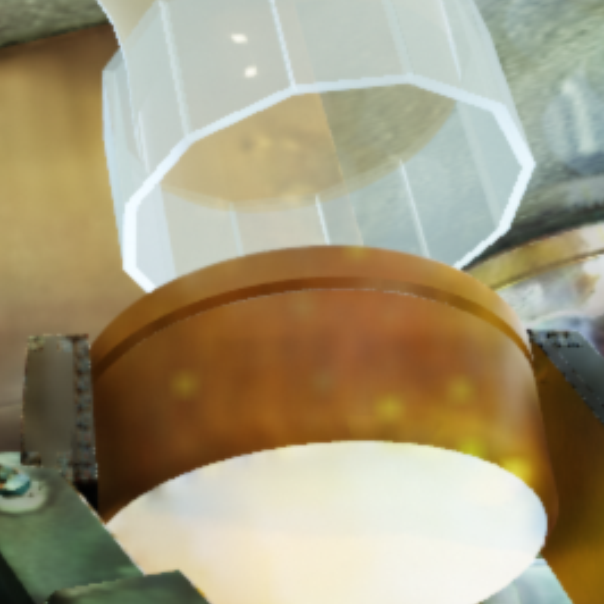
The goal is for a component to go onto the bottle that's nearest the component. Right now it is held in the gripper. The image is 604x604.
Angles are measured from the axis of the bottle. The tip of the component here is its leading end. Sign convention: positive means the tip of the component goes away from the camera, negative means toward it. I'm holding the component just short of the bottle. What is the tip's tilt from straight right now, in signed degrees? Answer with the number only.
6.4
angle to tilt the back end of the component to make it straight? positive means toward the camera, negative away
-6.4°
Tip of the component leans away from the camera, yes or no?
Yes
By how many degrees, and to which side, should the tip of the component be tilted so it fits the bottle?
4.6° to the left
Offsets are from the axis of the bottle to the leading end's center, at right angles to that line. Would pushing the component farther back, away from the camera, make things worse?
Yes
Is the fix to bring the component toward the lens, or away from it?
Toward the lens, 14 mm.
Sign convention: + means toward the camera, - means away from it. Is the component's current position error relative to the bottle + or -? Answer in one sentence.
The error is -.
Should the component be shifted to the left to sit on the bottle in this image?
No
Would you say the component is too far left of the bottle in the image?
Yes
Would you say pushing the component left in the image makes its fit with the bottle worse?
Yes
